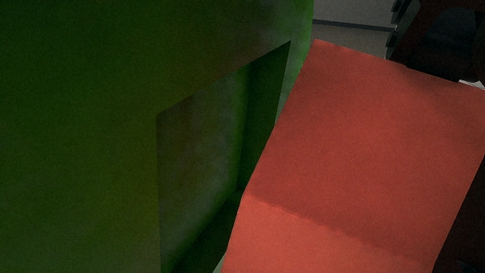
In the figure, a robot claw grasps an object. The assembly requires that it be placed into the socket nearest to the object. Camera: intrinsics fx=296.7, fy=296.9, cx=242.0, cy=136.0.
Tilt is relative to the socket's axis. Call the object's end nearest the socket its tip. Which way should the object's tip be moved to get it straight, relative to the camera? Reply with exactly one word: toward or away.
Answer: away
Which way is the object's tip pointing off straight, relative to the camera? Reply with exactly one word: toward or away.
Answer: toward
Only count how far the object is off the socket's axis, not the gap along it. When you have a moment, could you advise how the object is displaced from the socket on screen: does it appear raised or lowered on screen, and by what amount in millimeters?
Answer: Lowered, 1 mm
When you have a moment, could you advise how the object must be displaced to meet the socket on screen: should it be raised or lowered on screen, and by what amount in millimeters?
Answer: Raised, 1 mm
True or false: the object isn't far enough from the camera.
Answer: True
